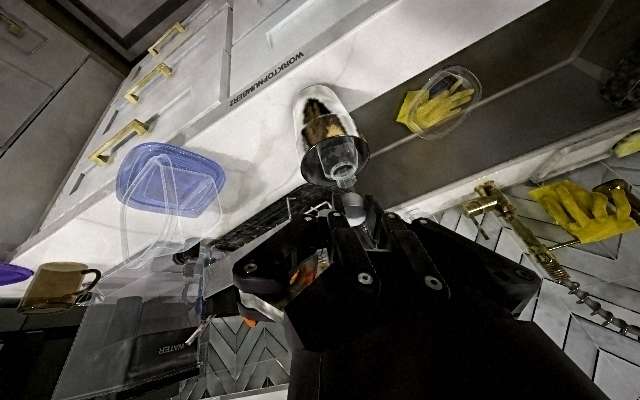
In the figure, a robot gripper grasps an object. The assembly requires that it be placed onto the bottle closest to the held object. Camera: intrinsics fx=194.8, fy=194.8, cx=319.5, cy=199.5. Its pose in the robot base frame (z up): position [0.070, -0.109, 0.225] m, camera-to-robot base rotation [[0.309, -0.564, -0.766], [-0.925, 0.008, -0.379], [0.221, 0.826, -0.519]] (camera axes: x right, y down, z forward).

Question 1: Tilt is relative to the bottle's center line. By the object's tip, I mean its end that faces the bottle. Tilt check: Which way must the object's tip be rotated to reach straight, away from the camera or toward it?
The tip must be rotated 24° toward the camera.

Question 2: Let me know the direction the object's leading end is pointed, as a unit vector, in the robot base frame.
[-0.28, -0.30, -0.91]

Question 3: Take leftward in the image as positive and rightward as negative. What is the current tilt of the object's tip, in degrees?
-5°

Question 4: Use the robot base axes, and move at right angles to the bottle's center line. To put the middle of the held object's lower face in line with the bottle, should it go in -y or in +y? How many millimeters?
+y, 1.6 mm

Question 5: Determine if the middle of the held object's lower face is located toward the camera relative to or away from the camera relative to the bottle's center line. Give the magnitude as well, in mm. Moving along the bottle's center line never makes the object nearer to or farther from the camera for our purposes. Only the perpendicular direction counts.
Away, 8.3 mm

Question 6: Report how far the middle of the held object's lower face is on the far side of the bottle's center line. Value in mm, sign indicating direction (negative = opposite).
8.3

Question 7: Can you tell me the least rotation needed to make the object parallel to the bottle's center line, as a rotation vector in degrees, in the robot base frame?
[18, -16, 0]

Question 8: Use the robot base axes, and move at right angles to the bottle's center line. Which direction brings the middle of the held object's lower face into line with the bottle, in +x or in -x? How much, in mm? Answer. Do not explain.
+x, 9.2 mm

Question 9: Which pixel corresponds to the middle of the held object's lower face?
(349, 202)

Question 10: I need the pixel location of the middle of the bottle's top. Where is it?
(347, 182)

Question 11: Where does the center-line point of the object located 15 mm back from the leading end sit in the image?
(352, 213)

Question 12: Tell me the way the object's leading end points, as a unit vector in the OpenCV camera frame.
[0.00, -0.60, 0.80]

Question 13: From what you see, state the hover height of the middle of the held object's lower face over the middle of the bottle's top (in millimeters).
15.8 mm

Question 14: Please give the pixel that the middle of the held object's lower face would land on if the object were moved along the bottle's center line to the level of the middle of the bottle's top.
(344, 188)
